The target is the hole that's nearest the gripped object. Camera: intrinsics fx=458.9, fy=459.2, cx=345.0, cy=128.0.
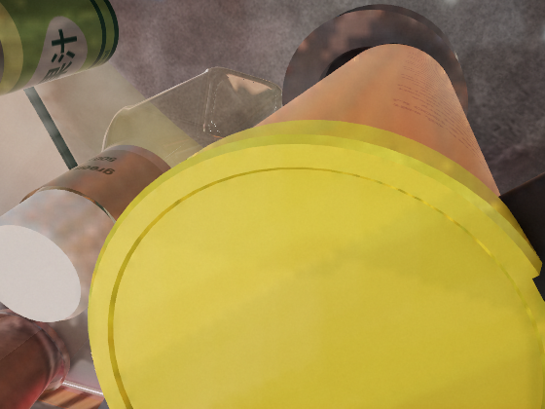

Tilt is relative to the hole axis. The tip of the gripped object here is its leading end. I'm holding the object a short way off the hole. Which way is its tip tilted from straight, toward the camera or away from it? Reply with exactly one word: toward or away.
away
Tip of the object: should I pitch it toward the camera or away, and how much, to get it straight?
Toward, 5.0°
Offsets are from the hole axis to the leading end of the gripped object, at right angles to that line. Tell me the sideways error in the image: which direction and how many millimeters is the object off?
Right, 11.2 mm
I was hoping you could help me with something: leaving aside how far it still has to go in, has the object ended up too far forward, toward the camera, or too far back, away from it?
forward
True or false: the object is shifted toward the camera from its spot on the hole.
True
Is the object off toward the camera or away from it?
toward
